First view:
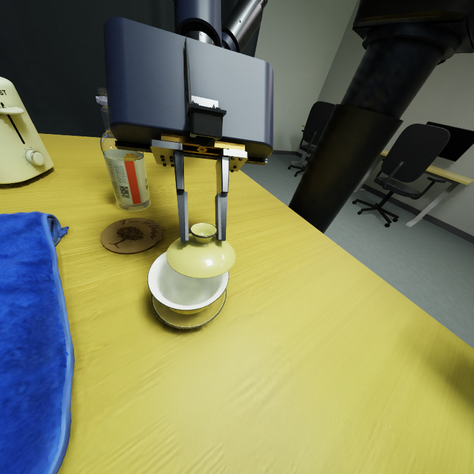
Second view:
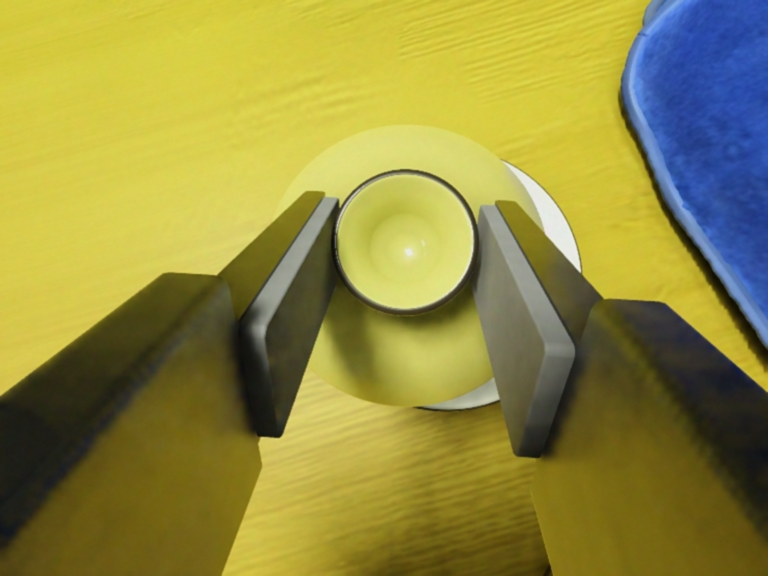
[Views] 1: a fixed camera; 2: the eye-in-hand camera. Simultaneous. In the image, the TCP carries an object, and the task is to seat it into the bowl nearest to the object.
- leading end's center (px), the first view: (202, 253)
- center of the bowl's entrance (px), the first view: (190, 272)
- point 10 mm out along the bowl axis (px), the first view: (190, 266)
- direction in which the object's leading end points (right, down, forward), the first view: [-0.15, 0.83, 0.53]
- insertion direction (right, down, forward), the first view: [-0.20, 0.74, 0.64]
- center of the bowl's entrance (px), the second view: (442, 269)
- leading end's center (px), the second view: (404, 262)
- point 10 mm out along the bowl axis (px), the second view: (445, 260)
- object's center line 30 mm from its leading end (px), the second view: (404, 242)
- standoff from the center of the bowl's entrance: 25.4 mm
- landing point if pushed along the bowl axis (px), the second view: (404, 284)
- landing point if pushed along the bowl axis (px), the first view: (200, 267)
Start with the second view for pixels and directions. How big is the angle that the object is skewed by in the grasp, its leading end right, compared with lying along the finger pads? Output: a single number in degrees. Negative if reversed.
1
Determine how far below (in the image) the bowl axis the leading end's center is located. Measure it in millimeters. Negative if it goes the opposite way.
4.9
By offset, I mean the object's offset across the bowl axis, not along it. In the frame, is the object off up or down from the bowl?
down
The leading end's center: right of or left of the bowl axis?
left
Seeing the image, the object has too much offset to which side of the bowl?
The left
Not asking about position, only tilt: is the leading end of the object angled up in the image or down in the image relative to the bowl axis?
up
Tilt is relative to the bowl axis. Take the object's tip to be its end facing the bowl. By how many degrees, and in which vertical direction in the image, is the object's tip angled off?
9° up
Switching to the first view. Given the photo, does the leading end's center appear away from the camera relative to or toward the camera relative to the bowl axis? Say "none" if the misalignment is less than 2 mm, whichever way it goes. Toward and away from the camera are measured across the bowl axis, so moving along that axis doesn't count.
away
